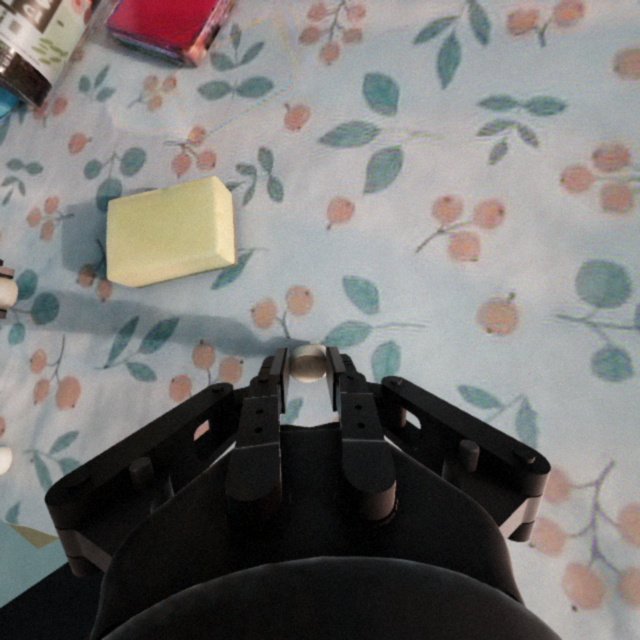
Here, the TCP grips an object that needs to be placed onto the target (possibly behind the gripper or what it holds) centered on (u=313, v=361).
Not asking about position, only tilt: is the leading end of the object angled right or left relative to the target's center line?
Left
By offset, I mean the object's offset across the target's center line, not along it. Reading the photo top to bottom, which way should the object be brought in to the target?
Toward the bottom
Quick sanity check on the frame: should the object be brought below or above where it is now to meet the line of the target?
Below
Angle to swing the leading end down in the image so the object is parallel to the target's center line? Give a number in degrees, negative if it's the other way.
38.9
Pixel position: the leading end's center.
(307, 359)
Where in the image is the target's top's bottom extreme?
(313, 379)
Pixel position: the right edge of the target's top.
(330, 361)
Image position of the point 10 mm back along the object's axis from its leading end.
(307, 369)
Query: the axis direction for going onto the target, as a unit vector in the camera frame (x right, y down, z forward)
[0.20, 0.13, 0.97]
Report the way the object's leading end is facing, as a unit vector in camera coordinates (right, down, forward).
[-0.06, -0.52, 0.85]
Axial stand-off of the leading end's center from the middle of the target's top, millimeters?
Hard to tell from nearly end-on: about 0 to 14 mm. A look from the side would settle it.
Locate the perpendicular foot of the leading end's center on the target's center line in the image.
(309, 361)
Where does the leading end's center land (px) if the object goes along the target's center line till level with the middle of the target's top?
(311, 358)
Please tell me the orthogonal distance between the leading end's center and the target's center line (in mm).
2.4 mm
